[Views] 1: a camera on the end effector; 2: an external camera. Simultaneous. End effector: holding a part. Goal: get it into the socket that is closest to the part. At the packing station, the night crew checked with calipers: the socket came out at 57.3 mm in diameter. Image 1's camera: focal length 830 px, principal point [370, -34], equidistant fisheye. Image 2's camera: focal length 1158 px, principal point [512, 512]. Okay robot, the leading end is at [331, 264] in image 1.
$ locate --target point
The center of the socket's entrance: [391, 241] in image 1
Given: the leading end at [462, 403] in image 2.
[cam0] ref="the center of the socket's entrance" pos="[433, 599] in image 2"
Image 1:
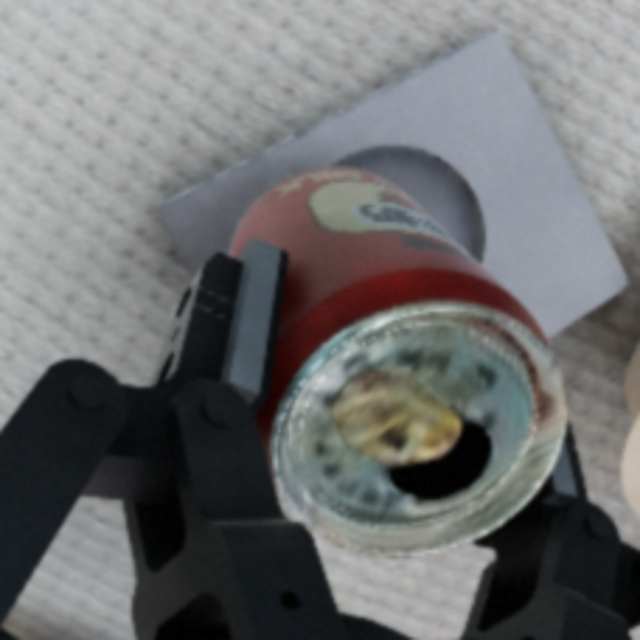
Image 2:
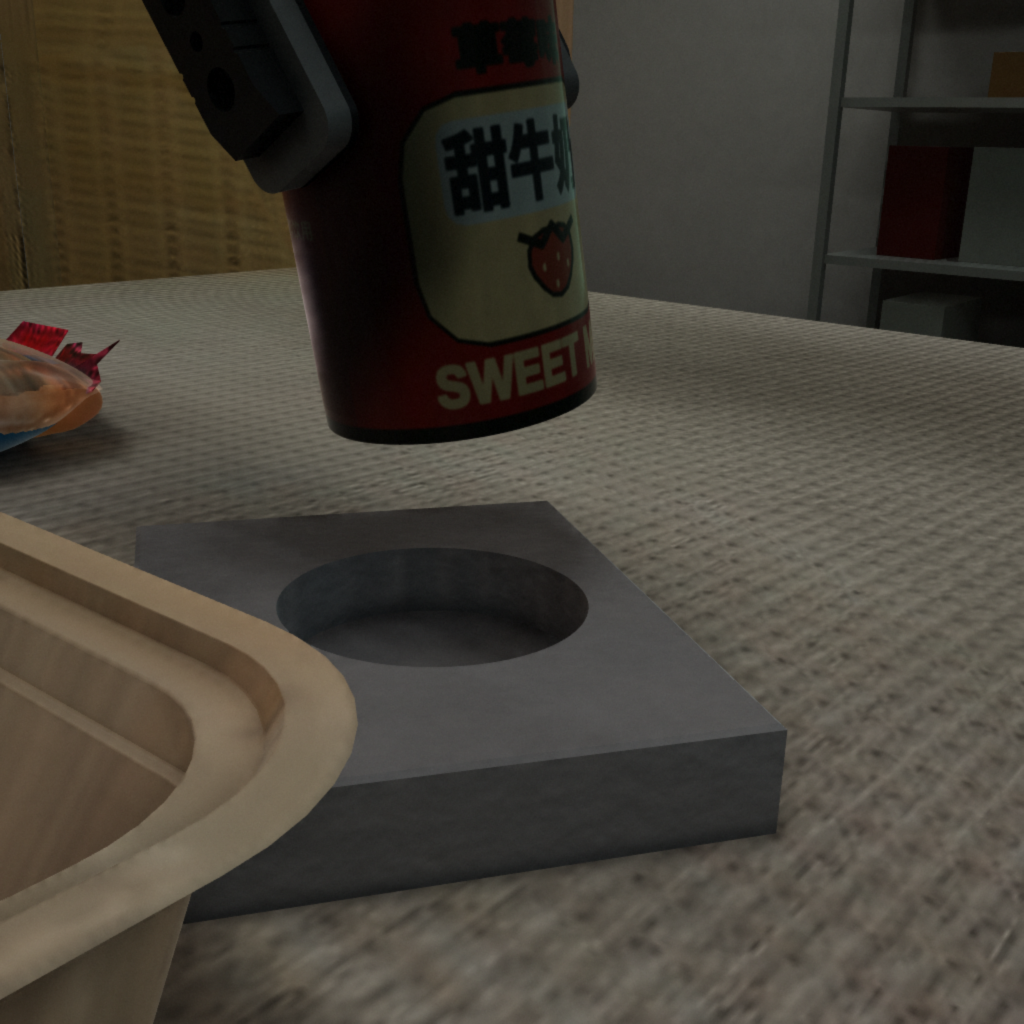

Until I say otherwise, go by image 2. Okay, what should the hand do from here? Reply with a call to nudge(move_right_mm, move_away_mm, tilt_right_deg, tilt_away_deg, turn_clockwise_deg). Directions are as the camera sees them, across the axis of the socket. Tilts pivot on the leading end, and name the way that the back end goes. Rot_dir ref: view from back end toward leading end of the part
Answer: nudge(-5.1, -20.0, 9, 2, 0)
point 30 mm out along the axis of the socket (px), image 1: [410, 260]
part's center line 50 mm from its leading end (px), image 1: [374, 347]
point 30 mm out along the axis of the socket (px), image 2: [434, 442]
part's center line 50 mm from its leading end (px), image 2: [421, 133]
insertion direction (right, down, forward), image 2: [-0.03, 0.95, 0.31]
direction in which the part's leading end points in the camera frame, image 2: [0.13, 0.93, 0.35]
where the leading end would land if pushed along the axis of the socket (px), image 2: [460, 562]
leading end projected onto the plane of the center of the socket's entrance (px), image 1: [320, 243]

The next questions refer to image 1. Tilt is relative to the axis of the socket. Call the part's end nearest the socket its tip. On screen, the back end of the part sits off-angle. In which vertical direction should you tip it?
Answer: Up

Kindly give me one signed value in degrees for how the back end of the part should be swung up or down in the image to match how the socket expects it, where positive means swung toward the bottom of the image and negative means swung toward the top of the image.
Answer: -8°
